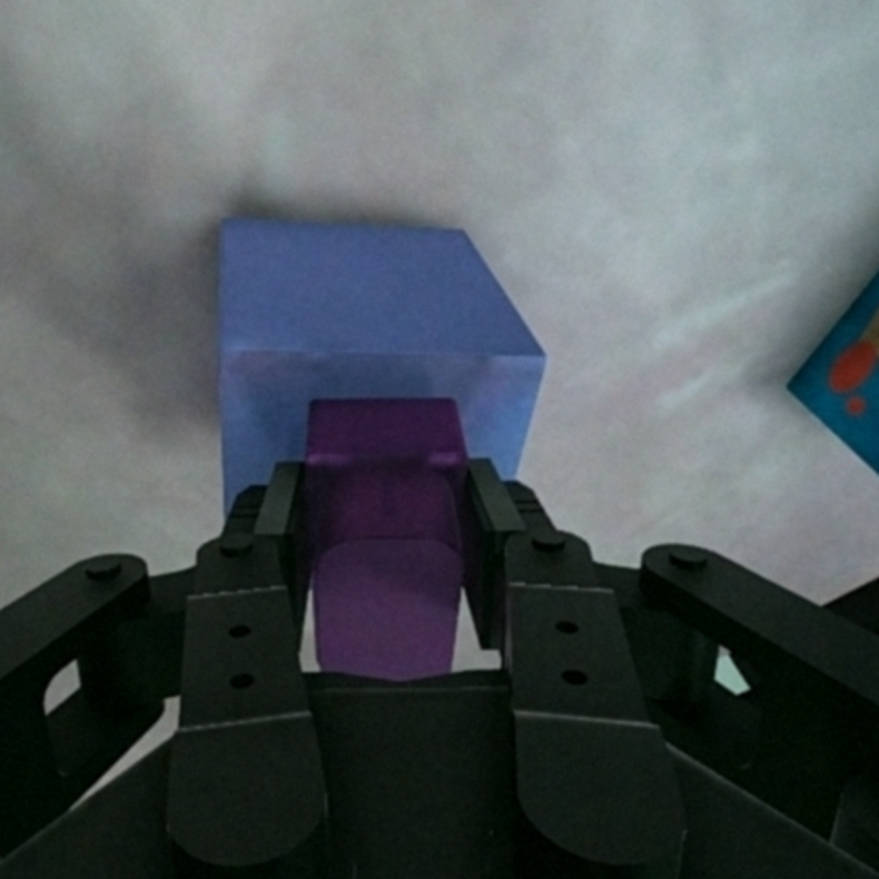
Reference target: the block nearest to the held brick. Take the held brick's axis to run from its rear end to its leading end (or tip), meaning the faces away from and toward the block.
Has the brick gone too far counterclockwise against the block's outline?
Yes
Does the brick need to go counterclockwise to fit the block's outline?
No
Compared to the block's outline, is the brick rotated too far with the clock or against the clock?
against
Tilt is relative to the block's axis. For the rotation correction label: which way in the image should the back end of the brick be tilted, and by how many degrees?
Right, 7°
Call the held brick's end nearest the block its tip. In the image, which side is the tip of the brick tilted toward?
Right
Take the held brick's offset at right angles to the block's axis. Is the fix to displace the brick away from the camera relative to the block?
No
